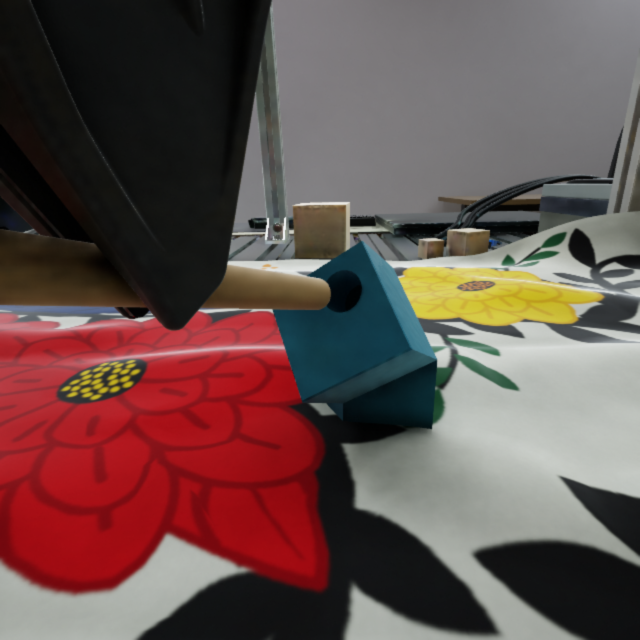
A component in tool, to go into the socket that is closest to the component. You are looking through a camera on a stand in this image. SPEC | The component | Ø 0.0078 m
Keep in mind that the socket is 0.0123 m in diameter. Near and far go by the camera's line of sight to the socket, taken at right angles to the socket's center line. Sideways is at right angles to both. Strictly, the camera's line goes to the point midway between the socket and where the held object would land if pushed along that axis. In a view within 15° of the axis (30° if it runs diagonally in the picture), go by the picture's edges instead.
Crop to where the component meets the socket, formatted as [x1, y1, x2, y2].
[230, 190, 390, 350]
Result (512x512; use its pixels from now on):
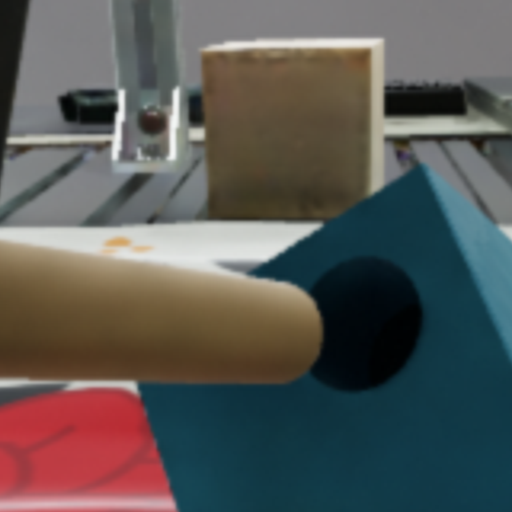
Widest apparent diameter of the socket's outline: 141 px
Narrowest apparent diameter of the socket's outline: 120 px
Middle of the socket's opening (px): (357, 323)
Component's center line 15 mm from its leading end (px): (169, 324)
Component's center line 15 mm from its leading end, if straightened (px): (170, 279)
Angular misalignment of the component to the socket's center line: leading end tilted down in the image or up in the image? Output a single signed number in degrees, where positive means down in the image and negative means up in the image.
-10
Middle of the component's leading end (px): (281, 333)
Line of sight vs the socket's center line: 31°
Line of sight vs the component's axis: 30°
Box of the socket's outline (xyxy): [296, 256, 422, 392]
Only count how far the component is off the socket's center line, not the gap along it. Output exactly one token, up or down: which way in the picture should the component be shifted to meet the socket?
up
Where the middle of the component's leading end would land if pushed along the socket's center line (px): (368, 375)
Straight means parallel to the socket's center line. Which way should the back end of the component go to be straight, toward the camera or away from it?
Away from the camera, by 5°.
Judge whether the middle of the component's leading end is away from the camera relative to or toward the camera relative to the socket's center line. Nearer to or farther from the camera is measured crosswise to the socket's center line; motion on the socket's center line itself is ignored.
Toward
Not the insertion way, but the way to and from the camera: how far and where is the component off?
3.4 mm too close to the camera
